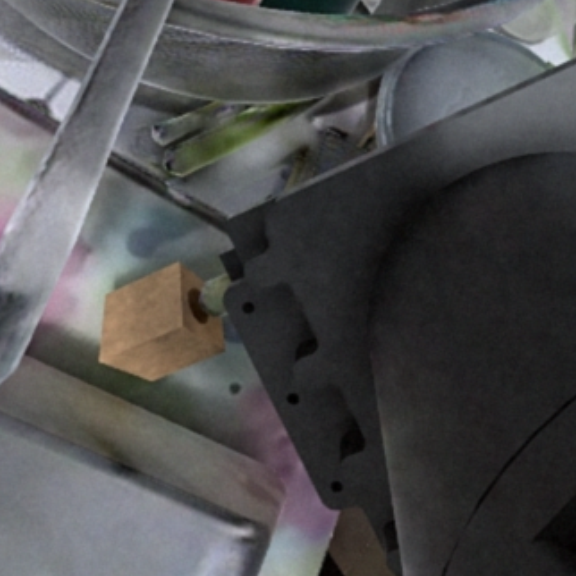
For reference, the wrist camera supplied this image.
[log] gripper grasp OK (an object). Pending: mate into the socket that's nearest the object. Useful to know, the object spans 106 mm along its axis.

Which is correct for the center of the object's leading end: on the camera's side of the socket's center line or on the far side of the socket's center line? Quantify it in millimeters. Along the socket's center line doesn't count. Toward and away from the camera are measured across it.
Camera's side, 1.6 mm
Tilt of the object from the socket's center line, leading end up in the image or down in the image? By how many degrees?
0 degrees
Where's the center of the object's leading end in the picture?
(202, 303)
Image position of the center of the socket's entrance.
(198, 305)
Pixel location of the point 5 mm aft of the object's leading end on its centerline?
(212, 299)
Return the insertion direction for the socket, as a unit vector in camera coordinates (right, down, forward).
[-0.89, 0.42, 0.15]
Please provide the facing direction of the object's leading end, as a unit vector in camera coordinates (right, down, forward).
[-0.90, 0.42, 0.14]
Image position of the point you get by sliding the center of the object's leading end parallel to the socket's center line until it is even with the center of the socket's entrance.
(197, 306)
